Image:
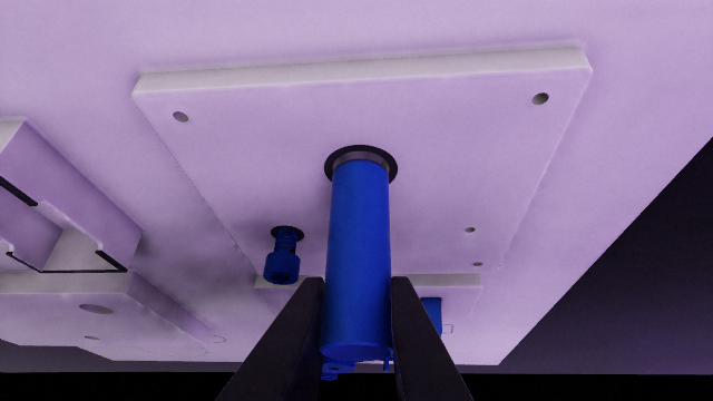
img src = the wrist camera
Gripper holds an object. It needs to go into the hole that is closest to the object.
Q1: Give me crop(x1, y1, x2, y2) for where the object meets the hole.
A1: crop(260, 110, 540, 390)
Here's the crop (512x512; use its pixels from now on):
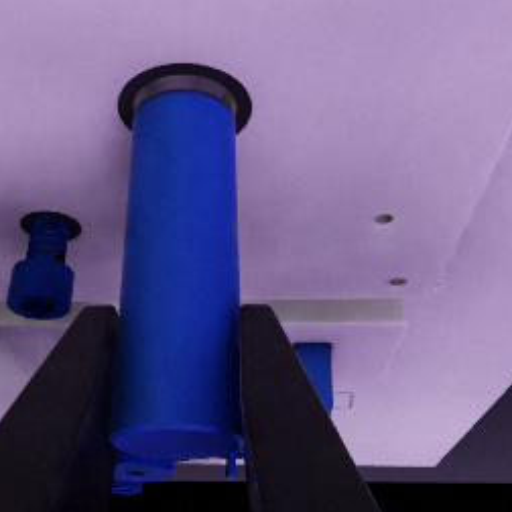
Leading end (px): (184, 119)
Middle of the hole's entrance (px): (184, 109)
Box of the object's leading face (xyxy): [133, 86, 234, 149]
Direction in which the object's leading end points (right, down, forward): [0.02, -0.82, 0.57]
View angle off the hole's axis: 51°
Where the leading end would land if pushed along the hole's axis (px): (184, 99)
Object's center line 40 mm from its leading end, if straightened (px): (176, 368)
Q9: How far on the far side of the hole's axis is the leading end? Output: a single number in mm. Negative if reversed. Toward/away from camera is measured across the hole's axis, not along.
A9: -2.8
